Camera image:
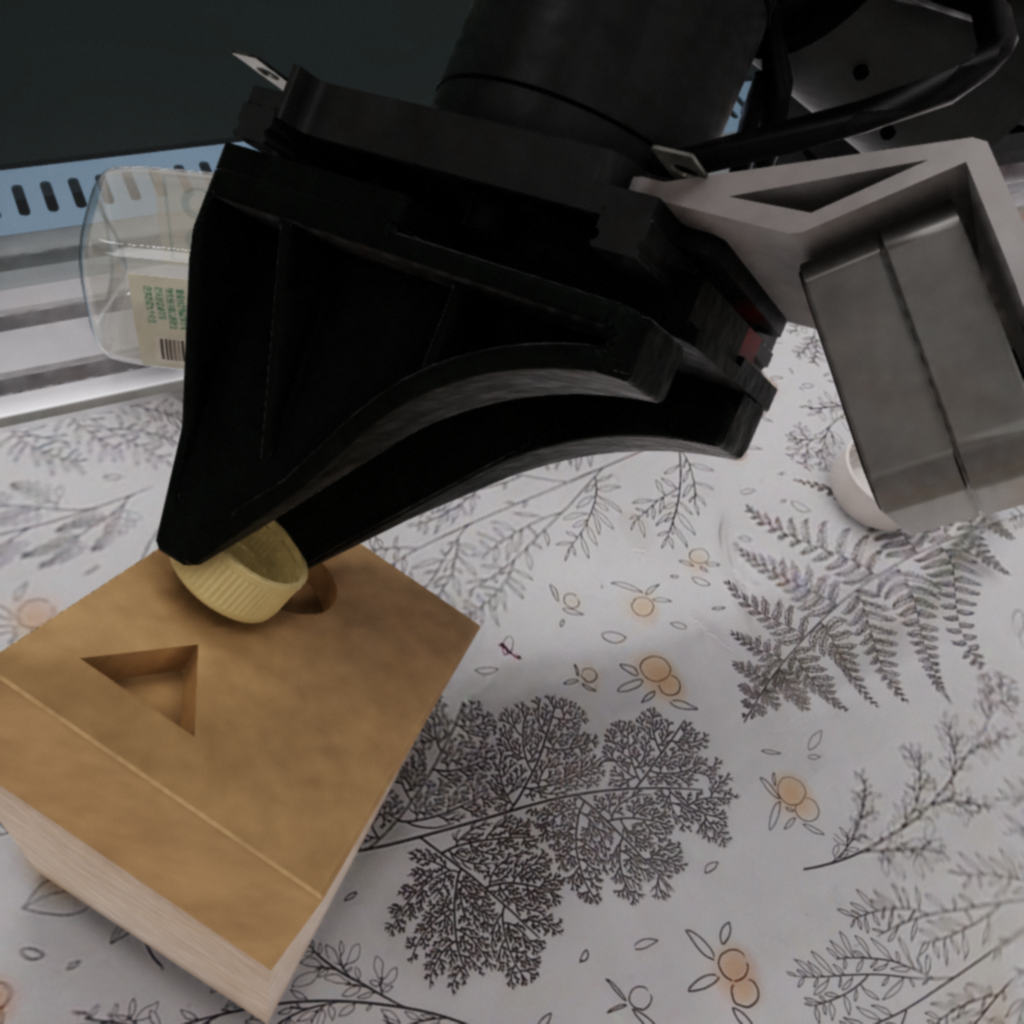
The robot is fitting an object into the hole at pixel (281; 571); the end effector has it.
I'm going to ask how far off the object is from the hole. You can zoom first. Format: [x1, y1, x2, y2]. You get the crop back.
[0, 380, 450, 830]
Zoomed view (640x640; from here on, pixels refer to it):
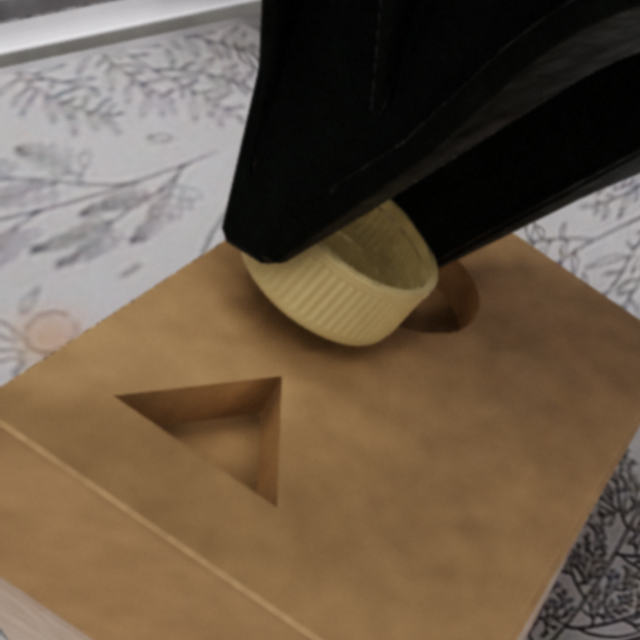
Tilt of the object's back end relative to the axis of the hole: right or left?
right
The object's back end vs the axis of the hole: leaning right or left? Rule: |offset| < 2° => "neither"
right
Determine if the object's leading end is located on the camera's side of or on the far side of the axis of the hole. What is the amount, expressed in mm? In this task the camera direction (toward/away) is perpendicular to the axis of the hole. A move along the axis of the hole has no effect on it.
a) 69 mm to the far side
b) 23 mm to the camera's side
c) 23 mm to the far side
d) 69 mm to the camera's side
b
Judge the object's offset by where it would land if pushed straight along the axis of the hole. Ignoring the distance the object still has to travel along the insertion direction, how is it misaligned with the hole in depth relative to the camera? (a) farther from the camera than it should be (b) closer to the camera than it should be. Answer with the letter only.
b
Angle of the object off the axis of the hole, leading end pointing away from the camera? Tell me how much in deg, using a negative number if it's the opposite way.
-5.2
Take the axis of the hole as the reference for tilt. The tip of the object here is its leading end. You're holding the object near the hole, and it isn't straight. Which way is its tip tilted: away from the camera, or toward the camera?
toward
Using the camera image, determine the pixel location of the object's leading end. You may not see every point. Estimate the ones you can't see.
[314, 282]
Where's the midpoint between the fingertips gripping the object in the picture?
[360, 281]
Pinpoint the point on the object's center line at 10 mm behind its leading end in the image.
[350, 241]
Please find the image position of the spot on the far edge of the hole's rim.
[421, 232]
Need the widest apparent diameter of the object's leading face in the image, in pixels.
180
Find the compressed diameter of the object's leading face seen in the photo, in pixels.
88
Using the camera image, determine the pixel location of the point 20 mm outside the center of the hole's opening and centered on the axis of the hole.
[449, 189]
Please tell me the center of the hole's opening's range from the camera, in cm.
26.9 cm
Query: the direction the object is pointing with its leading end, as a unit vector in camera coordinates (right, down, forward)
[-0.67, 0.69, 0.26]
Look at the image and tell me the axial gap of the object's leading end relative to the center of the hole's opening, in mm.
5
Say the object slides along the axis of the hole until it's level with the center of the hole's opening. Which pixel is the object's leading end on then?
[302, 304]
